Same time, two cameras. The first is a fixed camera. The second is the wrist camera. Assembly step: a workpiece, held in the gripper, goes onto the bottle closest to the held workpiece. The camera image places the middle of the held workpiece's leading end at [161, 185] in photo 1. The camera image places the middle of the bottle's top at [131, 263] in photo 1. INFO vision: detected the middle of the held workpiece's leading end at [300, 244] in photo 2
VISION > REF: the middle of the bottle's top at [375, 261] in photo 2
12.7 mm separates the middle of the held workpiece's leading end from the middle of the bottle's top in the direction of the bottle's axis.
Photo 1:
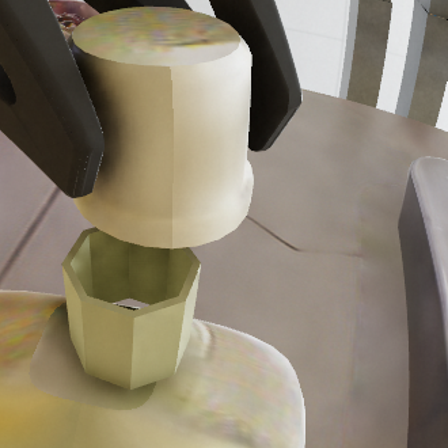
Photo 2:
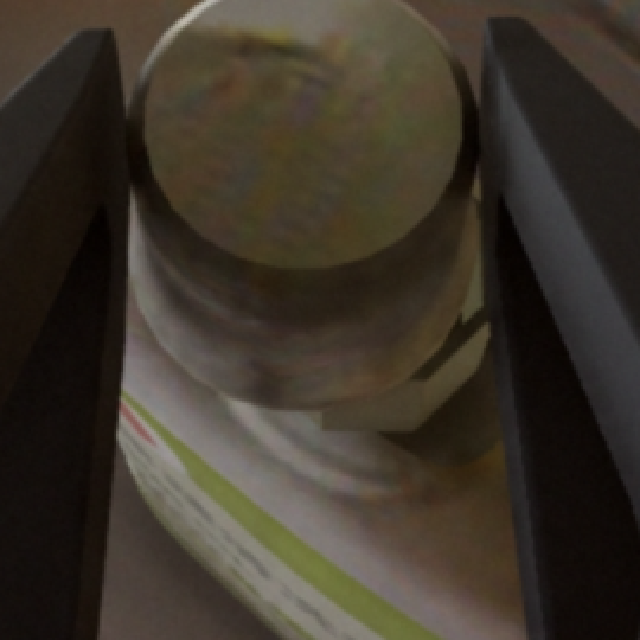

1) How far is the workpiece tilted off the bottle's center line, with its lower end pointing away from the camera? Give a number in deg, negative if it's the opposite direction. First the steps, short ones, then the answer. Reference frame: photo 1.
If it were straight, the workpiece would be seen about 54° from end-on
It's seen about 53° from end-on
Its top leans 54 - 53 = 1° nearer to the camera, so its lower end points further from the camera
=> 1
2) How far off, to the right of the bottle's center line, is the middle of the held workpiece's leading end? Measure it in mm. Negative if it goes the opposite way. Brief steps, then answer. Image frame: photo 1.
Lower end at [161, 185], bottle at [131, 263]
Gap along the axis ≈ 12.7 mm
Pushed straight on, it lands at [159, 242]
Its miss has a component of 27.6 px to the right
Scale that way ≈ 5.59 px/mm
Offset = 27.6 / 5.59 = 4.9 mm
=> 4.9
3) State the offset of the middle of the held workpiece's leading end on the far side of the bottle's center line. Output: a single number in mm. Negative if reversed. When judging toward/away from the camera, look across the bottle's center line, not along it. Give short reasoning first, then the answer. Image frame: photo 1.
Photo 1: lower end at [161, 185], bottle at [131, 263]
Photo 2: lower end at [300, 244], bottle at [375, 261]
Let g be the gap along the axis, d the offset away from photo 1's camera, and s the offset to the right in photo 1
s ≈ 4.9 mm
In photo 1 it looks 12.8 mm out along the axis: 0.71 g + 0.7 d - 0.03 s = 12.8
In photo 2 it looks 0.7 mm out along the axis: 0.32 g - 0.89 d + 0.33 s = 0.7
Solving: g = 12.7 mm, d = 5.6 mm
=> 5.6
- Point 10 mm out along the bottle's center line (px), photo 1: [131, 218]
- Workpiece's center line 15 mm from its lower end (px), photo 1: [159, 104]
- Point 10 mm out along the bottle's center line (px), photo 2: [379, 225]
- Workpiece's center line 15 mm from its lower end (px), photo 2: [301, 178]
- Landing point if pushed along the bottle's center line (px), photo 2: [300, 288]
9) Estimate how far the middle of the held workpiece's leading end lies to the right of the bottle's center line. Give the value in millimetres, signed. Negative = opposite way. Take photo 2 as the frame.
-6.8
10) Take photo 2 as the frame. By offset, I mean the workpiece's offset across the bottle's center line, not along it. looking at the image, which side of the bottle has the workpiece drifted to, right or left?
left
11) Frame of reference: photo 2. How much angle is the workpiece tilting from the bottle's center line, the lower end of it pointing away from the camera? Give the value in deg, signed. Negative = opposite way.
-1
